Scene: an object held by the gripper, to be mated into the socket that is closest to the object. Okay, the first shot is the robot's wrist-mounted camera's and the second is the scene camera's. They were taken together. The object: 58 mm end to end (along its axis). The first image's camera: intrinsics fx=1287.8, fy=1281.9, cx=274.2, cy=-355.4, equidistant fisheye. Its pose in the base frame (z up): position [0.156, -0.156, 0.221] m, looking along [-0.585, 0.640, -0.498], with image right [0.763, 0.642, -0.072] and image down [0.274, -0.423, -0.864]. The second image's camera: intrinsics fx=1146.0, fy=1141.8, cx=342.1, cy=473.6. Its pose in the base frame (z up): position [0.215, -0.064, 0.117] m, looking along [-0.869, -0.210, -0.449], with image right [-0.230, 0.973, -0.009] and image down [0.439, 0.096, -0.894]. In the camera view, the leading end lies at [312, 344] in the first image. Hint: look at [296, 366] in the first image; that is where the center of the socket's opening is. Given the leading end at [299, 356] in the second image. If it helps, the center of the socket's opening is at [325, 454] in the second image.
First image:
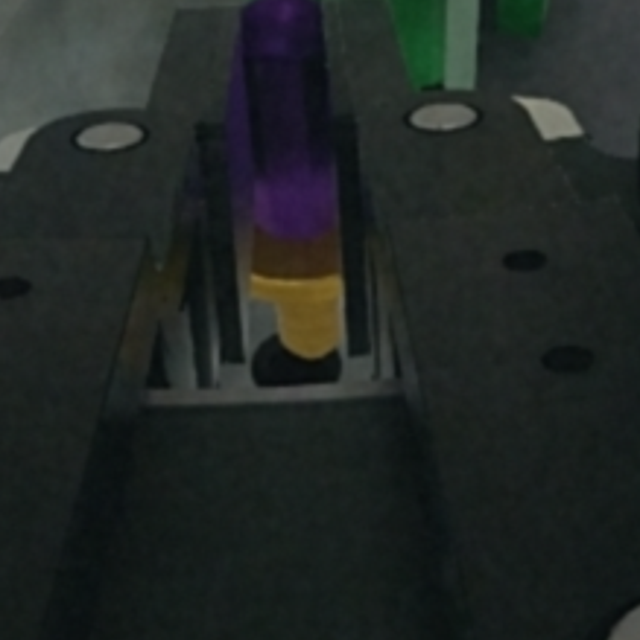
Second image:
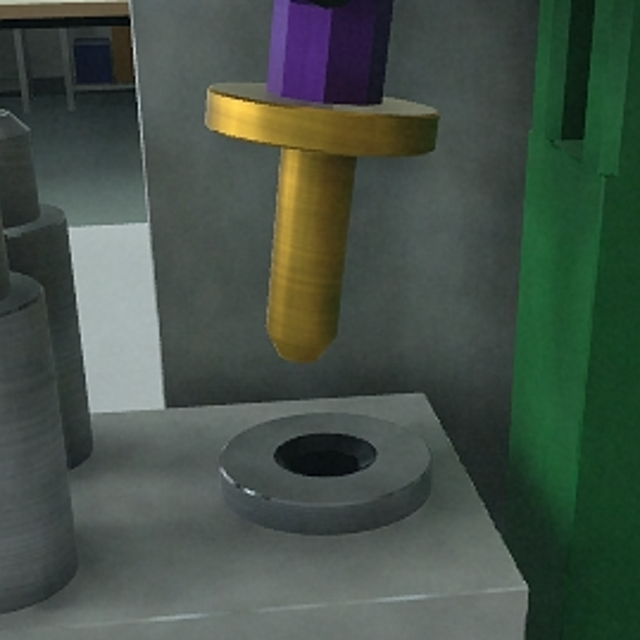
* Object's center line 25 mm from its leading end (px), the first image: [300, 220]
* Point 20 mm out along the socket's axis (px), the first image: [286, 296]
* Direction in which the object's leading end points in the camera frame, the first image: [0.07, 0.92, 0.38]
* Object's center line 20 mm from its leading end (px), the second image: [316, 176]
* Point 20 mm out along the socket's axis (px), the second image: [322, 296]
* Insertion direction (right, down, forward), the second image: [0.01, 0.89, 0.45]
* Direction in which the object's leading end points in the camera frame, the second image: [-0.11, 0.91, 0.39]
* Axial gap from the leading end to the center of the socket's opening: 14.5 mm
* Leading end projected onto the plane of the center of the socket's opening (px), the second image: [302, 471]
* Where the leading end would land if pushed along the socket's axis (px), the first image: [318, 393]
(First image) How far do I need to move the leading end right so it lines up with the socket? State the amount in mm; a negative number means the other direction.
-2.5
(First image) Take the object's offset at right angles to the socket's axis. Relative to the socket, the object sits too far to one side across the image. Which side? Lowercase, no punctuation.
right
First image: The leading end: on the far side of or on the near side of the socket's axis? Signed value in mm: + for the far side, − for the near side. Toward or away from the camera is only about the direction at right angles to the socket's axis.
-4.7
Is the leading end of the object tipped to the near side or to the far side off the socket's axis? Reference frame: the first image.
Near side
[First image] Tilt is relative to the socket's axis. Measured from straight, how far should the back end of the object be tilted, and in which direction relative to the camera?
8°, toward the camera
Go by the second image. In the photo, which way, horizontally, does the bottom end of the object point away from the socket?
Left
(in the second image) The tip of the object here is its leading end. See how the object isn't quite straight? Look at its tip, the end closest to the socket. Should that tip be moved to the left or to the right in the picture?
Right
